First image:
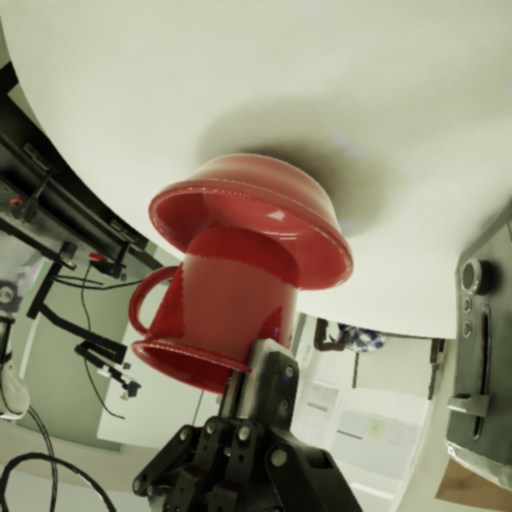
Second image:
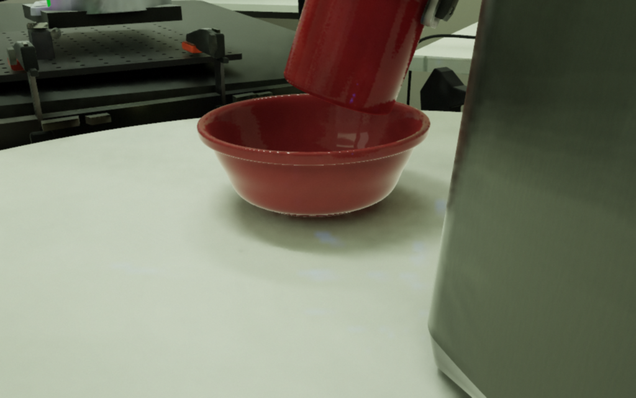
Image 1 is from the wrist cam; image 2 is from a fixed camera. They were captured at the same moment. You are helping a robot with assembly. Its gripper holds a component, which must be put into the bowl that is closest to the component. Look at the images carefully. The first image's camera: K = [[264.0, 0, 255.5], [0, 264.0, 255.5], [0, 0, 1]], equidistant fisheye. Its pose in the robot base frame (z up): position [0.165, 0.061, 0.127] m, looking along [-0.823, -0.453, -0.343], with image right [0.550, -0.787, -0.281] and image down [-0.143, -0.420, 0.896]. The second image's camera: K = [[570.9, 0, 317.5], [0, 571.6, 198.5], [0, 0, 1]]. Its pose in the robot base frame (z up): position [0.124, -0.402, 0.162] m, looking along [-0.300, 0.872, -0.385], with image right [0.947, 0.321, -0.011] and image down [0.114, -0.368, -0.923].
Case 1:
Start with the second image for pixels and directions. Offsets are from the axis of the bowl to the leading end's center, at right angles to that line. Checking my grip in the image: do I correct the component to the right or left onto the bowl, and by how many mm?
Left, 16.4 mm
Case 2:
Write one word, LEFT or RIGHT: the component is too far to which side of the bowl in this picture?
RIGHT
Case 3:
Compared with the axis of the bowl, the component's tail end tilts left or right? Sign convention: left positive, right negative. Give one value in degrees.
-19.0
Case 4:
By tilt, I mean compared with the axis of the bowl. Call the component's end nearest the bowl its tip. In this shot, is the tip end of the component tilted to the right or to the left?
It's tilted to the left.
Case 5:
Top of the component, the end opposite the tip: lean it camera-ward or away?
Camera-ward
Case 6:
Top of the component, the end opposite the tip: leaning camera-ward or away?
Away
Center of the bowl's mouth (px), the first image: (246, 254)
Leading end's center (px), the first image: (243, 266)
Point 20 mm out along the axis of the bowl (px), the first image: (238, 277)
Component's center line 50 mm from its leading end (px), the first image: (223, 330)
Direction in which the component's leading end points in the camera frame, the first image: [0.21, -0.75, 0.63]
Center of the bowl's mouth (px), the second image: (313, 117)
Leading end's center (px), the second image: (336, 95)
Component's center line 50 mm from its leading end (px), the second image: (360, 25)
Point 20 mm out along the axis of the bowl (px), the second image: (313, 89)
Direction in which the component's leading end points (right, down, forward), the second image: [-0.32, 0.89, 0.33]
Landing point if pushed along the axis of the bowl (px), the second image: (336, 117)
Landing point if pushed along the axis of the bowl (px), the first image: (249, 247)
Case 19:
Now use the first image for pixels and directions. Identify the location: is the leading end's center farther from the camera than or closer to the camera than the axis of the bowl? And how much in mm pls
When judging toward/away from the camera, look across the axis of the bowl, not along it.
Closer, 16.4 mm
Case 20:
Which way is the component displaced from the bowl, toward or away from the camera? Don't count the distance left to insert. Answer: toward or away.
toward
